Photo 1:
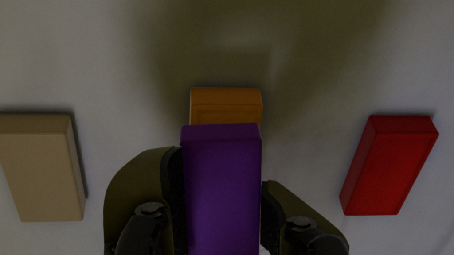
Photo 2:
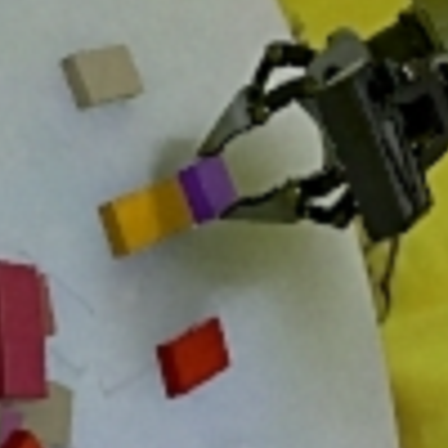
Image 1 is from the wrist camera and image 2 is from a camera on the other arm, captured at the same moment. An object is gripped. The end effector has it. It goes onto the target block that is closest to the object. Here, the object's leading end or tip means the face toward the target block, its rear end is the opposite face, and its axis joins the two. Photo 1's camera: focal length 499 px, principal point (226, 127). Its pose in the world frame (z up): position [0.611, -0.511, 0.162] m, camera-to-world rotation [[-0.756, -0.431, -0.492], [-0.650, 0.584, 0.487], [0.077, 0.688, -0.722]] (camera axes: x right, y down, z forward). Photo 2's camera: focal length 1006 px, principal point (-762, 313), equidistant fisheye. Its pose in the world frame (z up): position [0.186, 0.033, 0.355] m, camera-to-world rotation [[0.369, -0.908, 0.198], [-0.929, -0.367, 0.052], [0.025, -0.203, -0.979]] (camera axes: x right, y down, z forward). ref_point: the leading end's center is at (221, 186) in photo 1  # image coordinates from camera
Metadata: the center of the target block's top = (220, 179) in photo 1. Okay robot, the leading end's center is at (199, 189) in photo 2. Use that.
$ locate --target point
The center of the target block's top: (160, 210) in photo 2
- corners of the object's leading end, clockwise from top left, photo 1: (180, 124), (258, 120), (256, 238), (188, 242)
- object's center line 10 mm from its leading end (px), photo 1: (222, 201)
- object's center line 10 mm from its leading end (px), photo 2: (213, 183)
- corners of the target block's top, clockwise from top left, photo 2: (111, 199), (187, 170), (204, 220), (129, 255)
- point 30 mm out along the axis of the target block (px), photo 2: (199, 194)
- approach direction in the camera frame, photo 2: [-0.03, 0.20, 0.98]
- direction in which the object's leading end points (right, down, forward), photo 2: [-0.23, 0.28, 0.93]
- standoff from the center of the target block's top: 1.9 cm
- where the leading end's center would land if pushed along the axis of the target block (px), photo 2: (174, 200)
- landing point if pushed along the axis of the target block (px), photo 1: (217, 151)
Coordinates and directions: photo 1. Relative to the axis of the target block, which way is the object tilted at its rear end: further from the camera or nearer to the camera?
nearer
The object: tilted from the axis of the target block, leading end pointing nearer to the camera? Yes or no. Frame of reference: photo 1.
no
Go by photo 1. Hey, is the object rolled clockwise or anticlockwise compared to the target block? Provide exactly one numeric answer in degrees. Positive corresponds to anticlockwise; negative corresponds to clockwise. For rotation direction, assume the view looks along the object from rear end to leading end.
4
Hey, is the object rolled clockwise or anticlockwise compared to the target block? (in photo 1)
anticlockwise
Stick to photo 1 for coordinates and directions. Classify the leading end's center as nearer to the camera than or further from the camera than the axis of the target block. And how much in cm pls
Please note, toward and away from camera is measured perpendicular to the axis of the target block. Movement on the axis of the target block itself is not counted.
1.9 cm nearer
